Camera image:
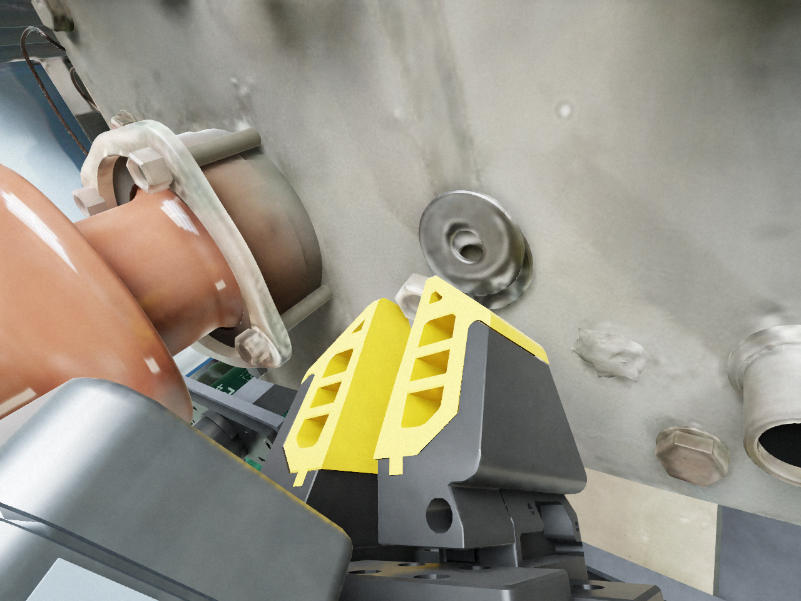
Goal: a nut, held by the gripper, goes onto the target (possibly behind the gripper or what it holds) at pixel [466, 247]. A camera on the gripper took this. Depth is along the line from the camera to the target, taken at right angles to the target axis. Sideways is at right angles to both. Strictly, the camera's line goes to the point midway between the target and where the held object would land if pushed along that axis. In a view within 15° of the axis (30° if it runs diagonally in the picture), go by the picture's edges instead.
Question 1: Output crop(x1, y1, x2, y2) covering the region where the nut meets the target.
crop(330, 170, 540, 380)
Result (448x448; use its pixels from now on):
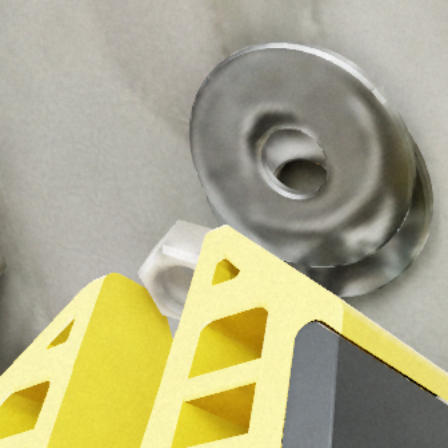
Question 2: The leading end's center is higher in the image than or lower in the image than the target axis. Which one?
lower
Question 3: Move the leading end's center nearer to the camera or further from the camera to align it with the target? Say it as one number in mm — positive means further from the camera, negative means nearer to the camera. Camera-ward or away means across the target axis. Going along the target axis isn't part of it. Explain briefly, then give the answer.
Leading end at (202, 262), target at (291, 163)
Gap along the axis ≈ 25.8 mm
Pushed straight on, it lands at (273, 190)
Its miss has a component of 31.7 px further from the camera
Scale that way ≈ 4.39 px/mm
Offset = 31.7 / 4.39 = 7.2 mm
Final answer: -7.2
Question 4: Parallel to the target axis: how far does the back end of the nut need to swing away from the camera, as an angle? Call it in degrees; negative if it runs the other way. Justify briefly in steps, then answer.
Leading end at (202, 262)
10 mm back along its center line: (179, 301)
If it were straight, that would be at (170, 294)
The difference has a component of 1.3 px nearer to the camera
At about 4.16 px/mm, that's 1.3 / 4.16 = 0.3 mm
Its back end leans asin(0.3 / 10) = 2° that way, so its leading end points further from the camera
Final answer: 2
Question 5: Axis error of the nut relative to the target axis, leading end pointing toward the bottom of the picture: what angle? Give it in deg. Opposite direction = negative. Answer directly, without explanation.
-10
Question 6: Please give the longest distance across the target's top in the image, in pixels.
246 px
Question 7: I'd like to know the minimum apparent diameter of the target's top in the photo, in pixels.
200 px
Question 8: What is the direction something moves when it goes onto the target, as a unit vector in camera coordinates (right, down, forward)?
[0.55, -0.52, 0.65]
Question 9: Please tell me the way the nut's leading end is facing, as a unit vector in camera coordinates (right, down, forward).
[0.40, -0.63, 0.67]
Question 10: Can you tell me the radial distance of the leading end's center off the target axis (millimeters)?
7.3 mm
